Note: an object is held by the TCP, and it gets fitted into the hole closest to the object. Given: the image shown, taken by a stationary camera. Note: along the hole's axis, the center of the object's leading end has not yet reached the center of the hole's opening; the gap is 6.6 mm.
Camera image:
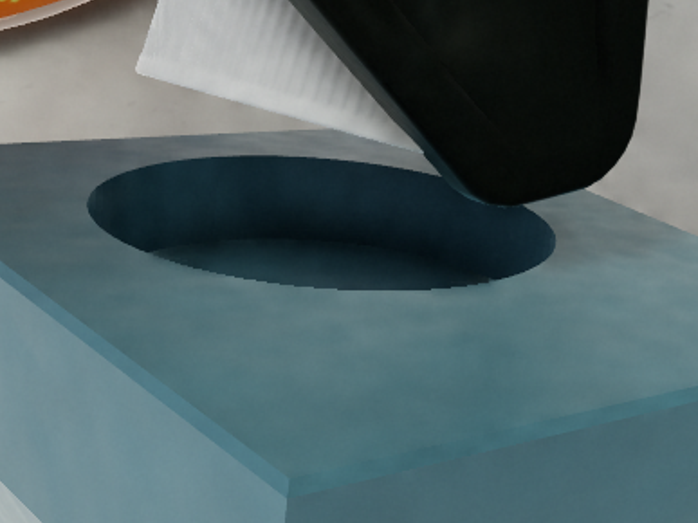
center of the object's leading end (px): [337, 129]
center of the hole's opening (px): [330, 214]
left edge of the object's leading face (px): [136, 72]
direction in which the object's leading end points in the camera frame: [-0.27, 0.96, -0.04]
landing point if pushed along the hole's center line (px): [329, 211]
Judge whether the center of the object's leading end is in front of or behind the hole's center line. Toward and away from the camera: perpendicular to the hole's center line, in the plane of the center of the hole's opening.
behind
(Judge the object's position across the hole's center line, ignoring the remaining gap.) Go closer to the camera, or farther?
Closer.
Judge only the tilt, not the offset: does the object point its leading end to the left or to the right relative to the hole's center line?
left
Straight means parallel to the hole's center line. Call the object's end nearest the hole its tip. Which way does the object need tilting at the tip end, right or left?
Right
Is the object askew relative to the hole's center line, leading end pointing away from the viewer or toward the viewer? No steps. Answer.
toward
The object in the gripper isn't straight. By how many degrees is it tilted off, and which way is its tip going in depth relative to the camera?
13°, tip toward the camera
